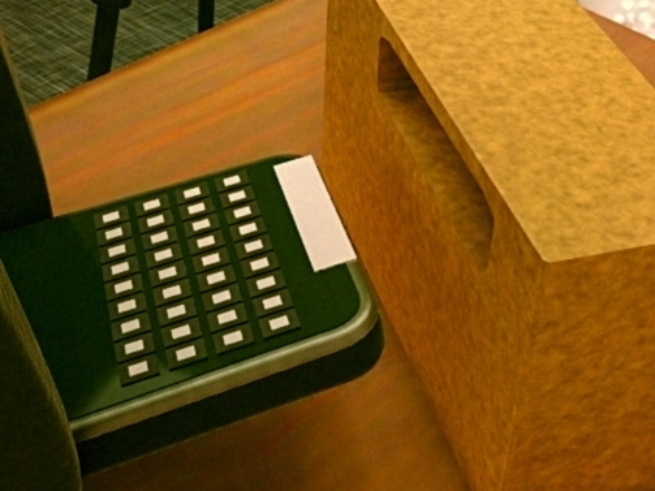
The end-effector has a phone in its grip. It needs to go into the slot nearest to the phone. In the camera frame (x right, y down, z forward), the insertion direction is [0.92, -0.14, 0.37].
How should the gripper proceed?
Swing the phone's tail end 10° up in the image and 9° toward the camera, pivoting on its leading end. Roll it 5° clockwise, as seen from its tail end. Move the phone 14.8 mm up in the image and 1.8 mm toward the camera. Then push it straight in.
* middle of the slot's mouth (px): [429, 144]
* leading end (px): [351, 242]
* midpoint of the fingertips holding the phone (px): [41, 370]
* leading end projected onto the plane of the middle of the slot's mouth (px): [438, 228]
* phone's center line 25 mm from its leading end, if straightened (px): [204, 265]
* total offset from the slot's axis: 14.9 mm
